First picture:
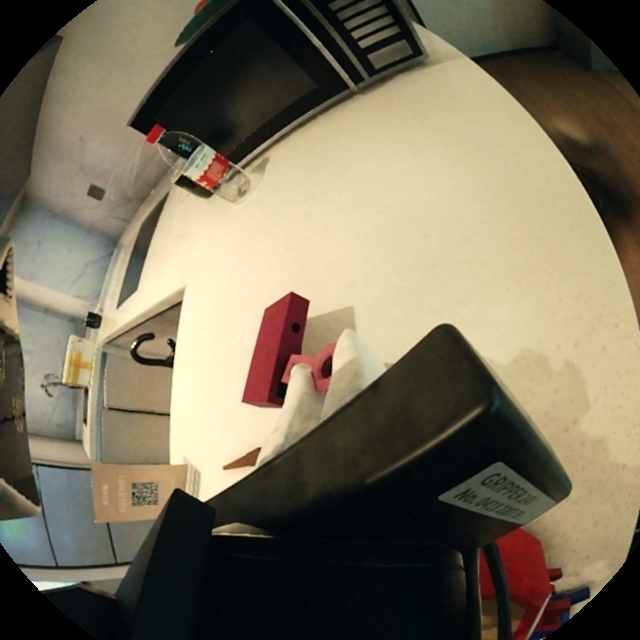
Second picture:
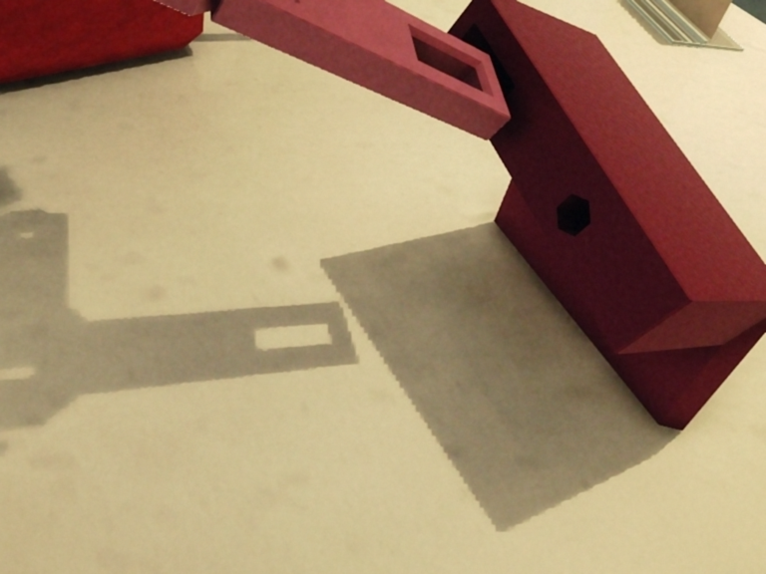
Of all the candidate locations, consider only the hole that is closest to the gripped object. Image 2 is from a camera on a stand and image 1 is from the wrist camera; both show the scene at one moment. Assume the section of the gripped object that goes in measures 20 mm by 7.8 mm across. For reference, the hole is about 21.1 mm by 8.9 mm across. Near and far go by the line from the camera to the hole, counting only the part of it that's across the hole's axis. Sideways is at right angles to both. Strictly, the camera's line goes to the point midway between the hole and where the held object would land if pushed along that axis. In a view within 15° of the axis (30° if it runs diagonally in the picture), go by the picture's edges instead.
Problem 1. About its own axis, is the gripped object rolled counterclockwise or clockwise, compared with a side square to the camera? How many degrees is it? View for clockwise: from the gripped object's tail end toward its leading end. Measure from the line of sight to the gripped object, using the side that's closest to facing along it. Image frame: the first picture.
12° clockwise
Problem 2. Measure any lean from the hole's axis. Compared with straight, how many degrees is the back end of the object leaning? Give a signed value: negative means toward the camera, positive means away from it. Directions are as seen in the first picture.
-7°
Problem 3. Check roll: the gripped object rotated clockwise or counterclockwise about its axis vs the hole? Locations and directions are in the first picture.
Clockwise
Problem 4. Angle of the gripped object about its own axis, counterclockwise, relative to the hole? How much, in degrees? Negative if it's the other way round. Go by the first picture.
-4
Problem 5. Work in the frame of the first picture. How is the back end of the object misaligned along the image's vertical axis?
Tilted down
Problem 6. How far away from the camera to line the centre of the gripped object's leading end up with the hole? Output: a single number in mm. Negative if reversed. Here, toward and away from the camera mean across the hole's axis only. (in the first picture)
-5
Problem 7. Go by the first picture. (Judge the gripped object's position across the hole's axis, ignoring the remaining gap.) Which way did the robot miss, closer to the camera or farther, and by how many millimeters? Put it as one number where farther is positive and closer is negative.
+5 mm
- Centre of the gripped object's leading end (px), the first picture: x=290, y=369
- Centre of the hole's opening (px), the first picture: x=284, y=383
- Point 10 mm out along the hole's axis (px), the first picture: x=292, y=382
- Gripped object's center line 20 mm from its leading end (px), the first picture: x=305, y=372
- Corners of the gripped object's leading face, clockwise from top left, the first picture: x=291, y=354, x=300, y=358, x=290, y=385, x=280, y=381
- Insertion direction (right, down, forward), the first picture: [-0.61, 0.27, 0.74]
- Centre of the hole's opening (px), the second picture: x=482, y=68
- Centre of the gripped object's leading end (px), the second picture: x=488, y=97
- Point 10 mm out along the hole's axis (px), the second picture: x=452, y=58
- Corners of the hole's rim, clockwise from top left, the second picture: x=474, y=21, x=515, y=86, x=489, y=115, x=451, y=51
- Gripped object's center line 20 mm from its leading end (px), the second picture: x=417, y=63
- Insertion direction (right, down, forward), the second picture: [0.75, 0.01, 0.66]
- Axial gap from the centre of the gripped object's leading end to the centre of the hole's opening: 4 mm
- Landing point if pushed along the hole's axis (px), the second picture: x=499, y=100
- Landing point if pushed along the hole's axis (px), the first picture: x=288, y=370
